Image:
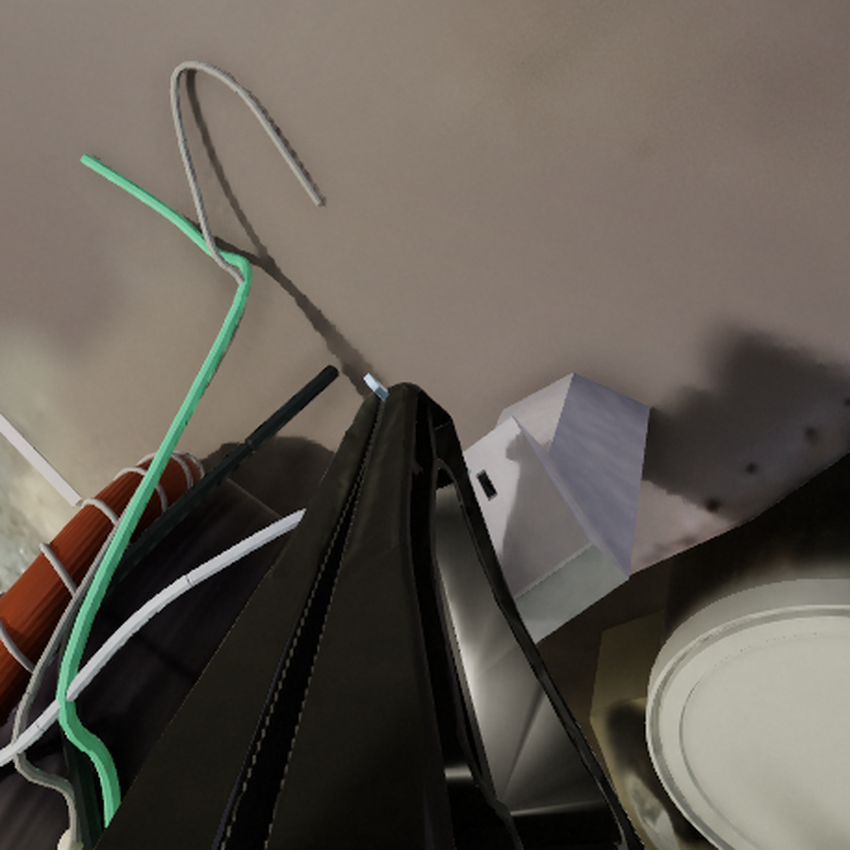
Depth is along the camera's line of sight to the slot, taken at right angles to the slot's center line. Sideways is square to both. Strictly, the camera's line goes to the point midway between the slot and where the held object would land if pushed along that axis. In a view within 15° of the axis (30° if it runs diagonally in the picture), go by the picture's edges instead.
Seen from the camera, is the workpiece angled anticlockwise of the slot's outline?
Yes
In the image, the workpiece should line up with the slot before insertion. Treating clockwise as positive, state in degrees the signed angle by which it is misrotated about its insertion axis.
-11.2°
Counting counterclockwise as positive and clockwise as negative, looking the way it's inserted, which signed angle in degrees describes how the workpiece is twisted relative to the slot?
11.2°
